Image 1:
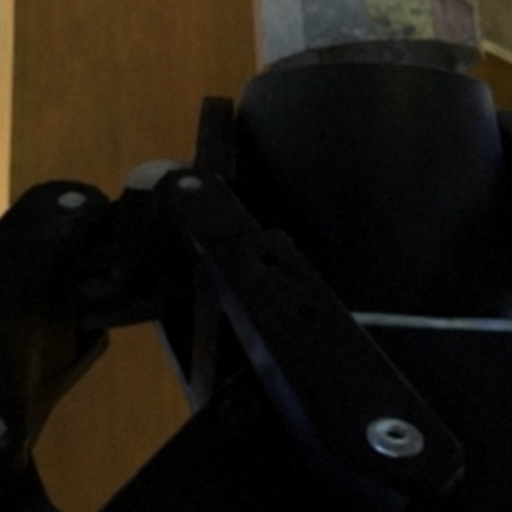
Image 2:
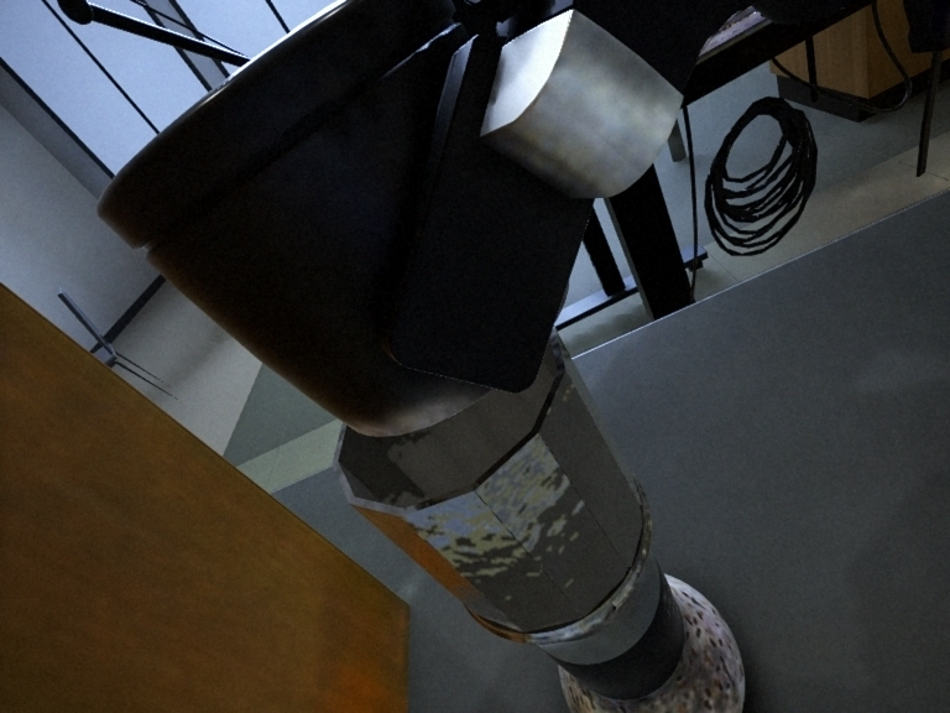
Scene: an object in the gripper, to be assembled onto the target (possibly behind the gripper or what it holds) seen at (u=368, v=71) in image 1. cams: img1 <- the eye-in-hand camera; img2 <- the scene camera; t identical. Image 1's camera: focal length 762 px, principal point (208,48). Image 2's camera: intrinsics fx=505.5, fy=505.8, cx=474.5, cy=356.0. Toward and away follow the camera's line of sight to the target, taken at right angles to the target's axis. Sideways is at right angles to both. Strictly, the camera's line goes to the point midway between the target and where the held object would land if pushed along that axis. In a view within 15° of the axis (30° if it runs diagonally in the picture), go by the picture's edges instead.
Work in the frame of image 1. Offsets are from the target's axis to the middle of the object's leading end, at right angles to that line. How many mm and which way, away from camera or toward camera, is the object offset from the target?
10 mm toward the camera.
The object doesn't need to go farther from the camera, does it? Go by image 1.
Yes, it does.
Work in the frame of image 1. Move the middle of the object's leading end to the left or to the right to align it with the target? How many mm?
2 mm right
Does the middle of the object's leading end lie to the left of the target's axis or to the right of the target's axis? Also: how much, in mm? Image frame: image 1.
2 mm left
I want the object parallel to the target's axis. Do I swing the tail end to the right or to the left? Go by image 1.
Right
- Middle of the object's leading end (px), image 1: (361,89)
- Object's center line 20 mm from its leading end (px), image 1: (362,185)
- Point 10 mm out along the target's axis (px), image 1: (373,114)
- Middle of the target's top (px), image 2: (441,395)
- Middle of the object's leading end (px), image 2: (451,335)
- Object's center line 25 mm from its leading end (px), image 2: (370,229)
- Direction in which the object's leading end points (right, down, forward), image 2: [0.53, 0.70, 0.49]
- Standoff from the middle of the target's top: 6 mm
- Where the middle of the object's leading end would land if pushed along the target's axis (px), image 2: (466,357)
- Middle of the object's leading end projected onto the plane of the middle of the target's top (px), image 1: (359,61)
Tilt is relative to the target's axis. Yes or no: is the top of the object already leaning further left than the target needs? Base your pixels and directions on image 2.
yes
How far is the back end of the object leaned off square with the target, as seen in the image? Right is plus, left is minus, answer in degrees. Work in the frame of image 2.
-2°
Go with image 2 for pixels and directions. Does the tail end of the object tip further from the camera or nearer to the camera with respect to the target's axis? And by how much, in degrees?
5° further
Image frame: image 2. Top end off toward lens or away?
away
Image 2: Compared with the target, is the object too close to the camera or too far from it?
Too far
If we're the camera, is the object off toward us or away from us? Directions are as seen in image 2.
away from us
